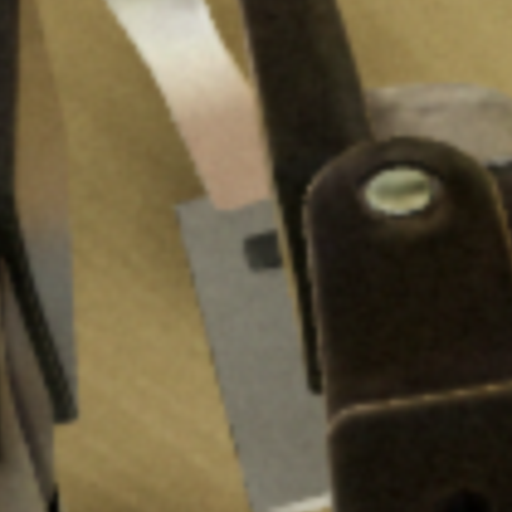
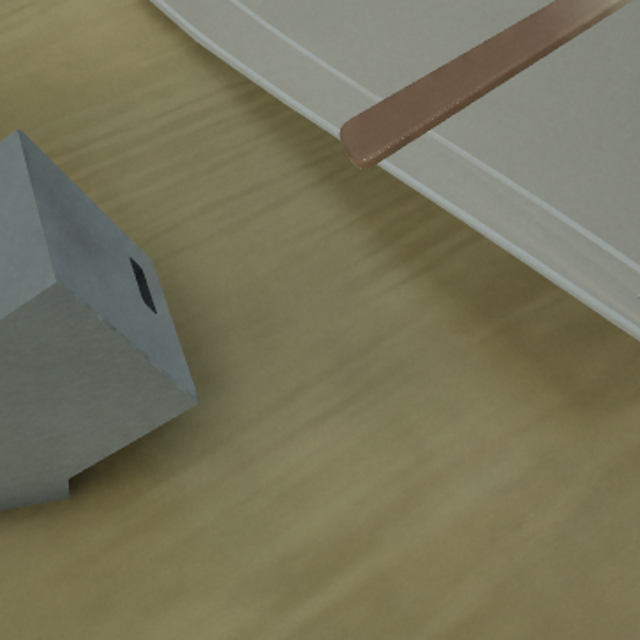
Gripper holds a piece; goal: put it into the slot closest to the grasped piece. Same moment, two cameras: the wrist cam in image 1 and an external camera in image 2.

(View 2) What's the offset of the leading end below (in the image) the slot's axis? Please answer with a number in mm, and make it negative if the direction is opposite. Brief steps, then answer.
Leading end at (346, 151), slot at (142, 285)
Gap along the axis ≈ 49.4 mm
Pushed straight in, it lands at (139, 284)
Its miss has a component of 2.6 px toward the top of the picture
Scale that way ≈ 4.75 px/mm
Offset = 2.6 / 4.75 = 0.5 mm
=> -0.5
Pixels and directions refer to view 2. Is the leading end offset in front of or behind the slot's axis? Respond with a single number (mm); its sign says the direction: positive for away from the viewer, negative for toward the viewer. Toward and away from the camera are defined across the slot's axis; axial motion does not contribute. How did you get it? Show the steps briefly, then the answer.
Leading end at (346, 151), slot at (142, 285)
Gap along the axis ≈ 49.4 mm
Pushed straight in, it lands at (139, 284)
Its miss has a component of 2.4 px toward the viewer
Scale that way ≈ 1.21 px/mm
Offset = 2.4 / 1.21 = 2.0 mm
=> -2.0
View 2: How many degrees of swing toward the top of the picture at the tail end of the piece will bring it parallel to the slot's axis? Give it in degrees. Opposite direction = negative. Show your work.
Leading end at (346, 151)
30 mm back along its center line: (491, 63)
If it were straight, that would be at (490, 59)
The difference has a component of 3.7 px toward the bottom of the picture
At about 5.43 px/mm, that's 3.7 / 5.43 = 0.7 mm
Its tail end leans asin(0.7 / 30) = 1° that way, so its leading end points toward the top of the picture
=> 1
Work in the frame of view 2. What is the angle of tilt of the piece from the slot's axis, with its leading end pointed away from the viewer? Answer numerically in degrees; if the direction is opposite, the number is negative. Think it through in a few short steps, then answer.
If it were straight, the piece would be seen about 88° from end-on
It's seen about 88° from end-on
Its tail end leans 88 - 88 = 0°
=> 0
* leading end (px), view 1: (259, 190)
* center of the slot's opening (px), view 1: (291, 244)
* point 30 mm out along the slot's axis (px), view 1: (267, 207)
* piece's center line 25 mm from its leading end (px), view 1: (232, 141)
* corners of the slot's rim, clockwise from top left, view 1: (241, 238), (332, 213), (342, 249), (250, 274)
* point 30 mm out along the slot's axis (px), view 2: (264, 207)
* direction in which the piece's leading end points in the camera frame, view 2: [-0.83, 0.46, 0.33]
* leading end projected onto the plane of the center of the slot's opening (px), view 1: (301, 253)
